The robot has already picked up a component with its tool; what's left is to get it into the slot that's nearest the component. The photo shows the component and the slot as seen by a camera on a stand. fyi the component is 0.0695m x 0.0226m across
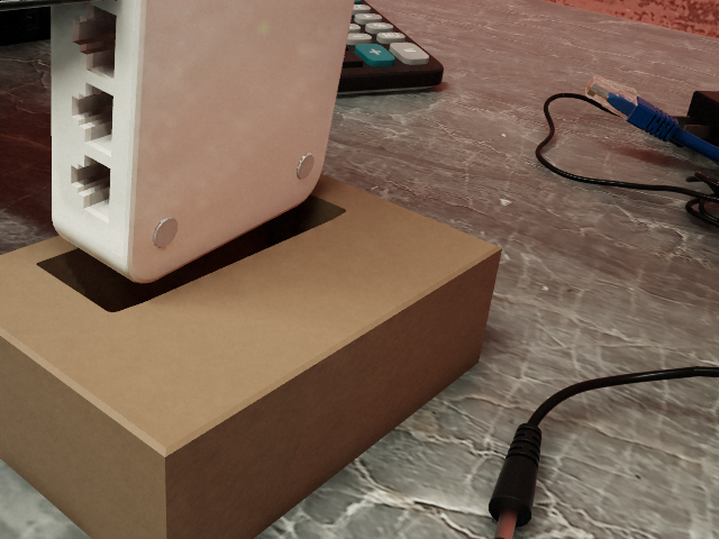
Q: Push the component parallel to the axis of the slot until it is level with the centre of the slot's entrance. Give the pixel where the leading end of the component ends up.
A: (199, 231)
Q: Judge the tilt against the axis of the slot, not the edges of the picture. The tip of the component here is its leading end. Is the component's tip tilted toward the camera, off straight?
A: No.
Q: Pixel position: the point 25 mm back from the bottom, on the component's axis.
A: (209, 125)
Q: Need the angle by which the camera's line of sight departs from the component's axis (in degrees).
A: 60
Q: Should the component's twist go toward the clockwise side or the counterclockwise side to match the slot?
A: clockwise
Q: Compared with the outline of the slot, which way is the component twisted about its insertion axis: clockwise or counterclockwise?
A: It's twisted counterclockwise.
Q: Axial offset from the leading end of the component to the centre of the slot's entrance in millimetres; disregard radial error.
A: 2.6 mm
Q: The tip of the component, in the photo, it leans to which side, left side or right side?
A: left
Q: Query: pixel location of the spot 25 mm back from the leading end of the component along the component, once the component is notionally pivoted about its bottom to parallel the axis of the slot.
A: (200, 121)
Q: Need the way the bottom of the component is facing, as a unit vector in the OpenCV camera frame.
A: [-0.19, 0.83, 0.53]
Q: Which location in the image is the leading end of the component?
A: (199, 221)
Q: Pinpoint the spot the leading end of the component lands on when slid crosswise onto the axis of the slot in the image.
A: (207, 225)
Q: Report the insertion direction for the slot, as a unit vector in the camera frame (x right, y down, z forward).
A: [-0.10, 0.87, 0.48]
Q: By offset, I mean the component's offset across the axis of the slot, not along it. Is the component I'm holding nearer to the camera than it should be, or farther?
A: It's farther than it should be.
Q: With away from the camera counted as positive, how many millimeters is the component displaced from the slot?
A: 1.9 mm
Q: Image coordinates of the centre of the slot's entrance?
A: (207, 235)
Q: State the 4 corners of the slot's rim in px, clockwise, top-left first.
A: (33, 264), (274, 178), (350, 211), (114, 315)
